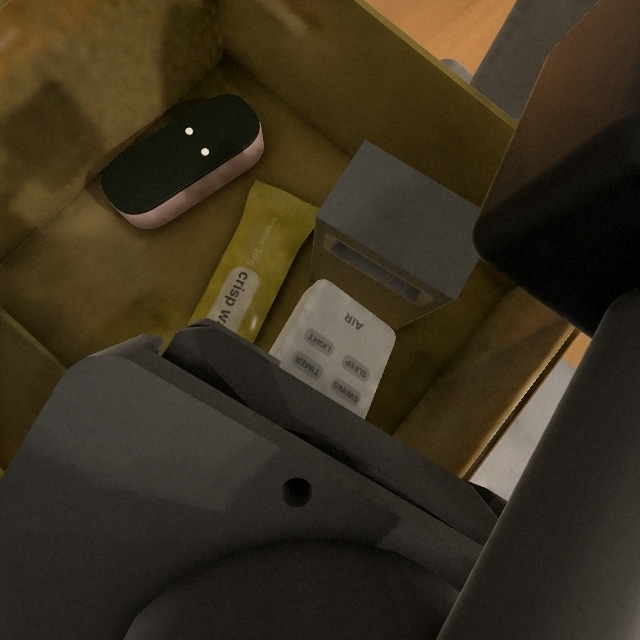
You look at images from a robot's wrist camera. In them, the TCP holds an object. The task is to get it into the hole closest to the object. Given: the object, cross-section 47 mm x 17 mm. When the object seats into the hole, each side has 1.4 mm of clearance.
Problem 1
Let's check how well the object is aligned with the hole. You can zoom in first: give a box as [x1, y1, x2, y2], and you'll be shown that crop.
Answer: [210, 190, 470, 450]
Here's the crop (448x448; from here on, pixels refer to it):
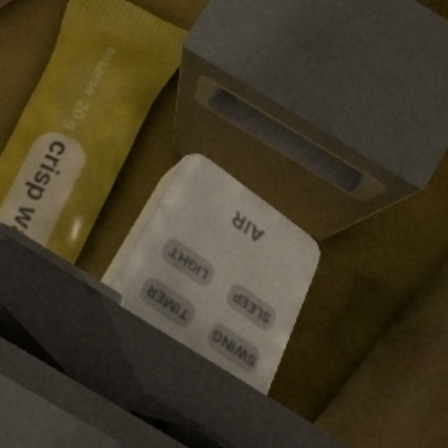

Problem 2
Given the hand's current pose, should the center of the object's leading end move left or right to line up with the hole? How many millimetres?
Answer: left, 0.2 mm

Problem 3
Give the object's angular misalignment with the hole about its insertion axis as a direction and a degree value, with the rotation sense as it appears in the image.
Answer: clockwise 16 deg

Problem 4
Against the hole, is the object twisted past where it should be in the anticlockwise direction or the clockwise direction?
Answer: clockwise

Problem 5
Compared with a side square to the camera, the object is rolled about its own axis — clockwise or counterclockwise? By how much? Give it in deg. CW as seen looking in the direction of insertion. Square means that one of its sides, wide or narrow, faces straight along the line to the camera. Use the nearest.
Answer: clockwise, 19°

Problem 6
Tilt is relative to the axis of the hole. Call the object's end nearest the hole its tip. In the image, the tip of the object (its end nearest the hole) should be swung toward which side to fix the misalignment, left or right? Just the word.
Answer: right

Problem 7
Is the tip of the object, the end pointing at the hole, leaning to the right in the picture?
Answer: No

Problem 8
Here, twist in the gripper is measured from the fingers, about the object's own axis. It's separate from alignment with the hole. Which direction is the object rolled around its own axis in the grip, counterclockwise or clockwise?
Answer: clockwise

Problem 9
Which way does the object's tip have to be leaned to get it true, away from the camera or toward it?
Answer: Toward

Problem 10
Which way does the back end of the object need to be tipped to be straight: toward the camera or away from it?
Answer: The back end needs to be tipped away from the camera.
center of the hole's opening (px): [285, 141]
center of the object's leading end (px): [246, 205]
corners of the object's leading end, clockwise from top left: [171, 170], [198, 146], [323, 241], [289, 257]
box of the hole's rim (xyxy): [207, 82, 373, 194]
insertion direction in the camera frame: [0.52, -0.84, 0.15]

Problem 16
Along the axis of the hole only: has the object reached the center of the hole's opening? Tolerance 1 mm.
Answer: no
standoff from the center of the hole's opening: 21.7 mm
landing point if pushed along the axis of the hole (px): [286, 141]
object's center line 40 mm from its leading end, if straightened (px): [170, 330]
